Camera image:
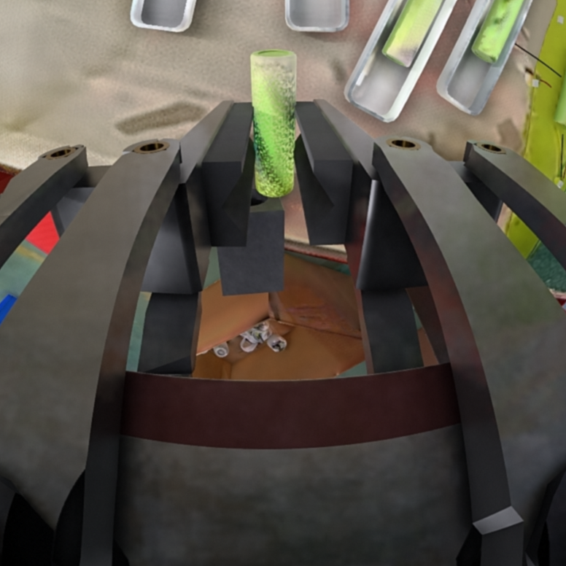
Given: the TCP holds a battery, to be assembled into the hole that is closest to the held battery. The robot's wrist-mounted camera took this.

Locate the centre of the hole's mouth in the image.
(248, 197)
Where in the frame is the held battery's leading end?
(274, 187)
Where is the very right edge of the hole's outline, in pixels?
(268, 196)
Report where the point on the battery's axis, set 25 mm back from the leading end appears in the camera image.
(274, 128)
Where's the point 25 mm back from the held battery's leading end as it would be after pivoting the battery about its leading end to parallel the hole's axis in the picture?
(274, 124)
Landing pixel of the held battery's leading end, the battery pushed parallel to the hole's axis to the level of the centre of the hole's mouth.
(274, 202)
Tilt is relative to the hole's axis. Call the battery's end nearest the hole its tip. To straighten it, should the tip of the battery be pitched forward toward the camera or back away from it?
The tip should be pitched forward toward the camera.
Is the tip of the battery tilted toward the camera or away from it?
away
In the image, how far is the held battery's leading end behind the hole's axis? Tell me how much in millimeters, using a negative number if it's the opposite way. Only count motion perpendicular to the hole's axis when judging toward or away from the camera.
-5.7
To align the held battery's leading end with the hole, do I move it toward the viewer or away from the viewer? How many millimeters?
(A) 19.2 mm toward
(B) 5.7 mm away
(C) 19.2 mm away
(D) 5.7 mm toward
B
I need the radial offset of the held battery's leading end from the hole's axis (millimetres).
12.2 mm
